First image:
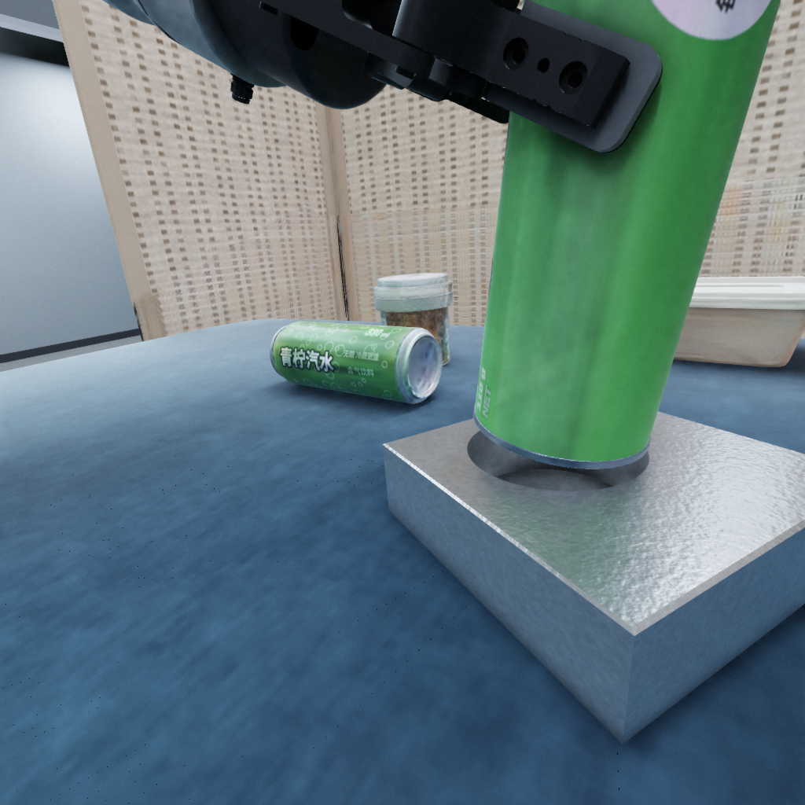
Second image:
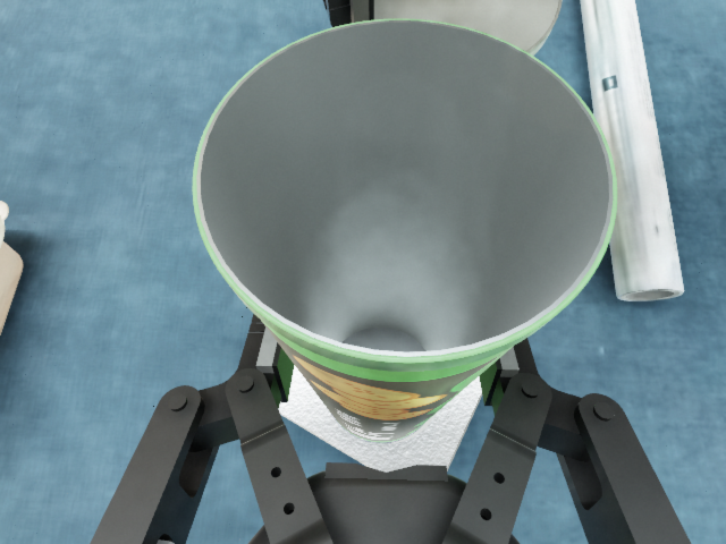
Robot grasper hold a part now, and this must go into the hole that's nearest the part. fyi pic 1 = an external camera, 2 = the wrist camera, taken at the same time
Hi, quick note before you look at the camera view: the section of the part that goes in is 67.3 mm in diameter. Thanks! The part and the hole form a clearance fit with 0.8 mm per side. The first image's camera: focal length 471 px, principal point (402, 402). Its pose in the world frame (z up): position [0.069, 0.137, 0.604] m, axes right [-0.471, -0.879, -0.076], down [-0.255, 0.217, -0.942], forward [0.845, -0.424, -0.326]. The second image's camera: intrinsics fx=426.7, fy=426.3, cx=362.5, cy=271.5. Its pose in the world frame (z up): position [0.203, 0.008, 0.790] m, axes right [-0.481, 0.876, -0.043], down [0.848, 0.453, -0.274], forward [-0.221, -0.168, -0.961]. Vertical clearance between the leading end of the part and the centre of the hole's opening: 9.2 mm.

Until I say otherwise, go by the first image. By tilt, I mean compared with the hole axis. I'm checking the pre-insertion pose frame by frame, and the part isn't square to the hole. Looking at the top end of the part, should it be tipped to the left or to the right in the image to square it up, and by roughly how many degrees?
To the left, about 8°

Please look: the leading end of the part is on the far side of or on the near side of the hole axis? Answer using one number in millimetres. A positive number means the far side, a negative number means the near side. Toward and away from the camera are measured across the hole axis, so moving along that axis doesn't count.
3

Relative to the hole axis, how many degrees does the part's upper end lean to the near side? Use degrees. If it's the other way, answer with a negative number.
4

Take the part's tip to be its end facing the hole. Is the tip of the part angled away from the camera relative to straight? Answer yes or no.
yes

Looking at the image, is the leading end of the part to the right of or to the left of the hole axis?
right
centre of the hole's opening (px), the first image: (553, 447)
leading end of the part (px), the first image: (557, 423)
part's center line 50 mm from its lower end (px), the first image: (582, 299)
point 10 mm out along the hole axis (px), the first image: (554, 424)
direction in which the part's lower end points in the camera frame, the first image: [-0.04, 0.91, 0.42]
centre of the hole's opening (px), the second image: (386, 383)
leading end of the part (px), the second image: (380, 382)
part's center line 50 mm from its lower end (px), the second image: (382, 363)
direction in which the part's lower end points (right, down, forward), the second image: [0.02, 0.42, 0.91]
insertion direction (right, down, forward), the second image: [0.04, 0.27, 0.96]
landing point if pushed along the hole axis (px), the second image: (380, 382)
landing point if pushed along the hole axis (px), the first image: (556, 444)

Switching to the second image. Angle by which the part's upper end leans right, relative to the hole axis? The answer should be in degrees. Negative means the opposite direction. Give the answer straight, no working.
1

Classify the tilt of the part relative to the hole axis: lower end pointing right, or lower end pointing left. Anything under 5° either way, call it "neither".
neither

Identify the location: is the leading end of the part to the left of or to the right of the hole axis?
left

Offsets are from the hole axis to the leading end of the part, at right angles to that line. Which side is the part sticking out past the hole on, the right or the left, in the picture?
left
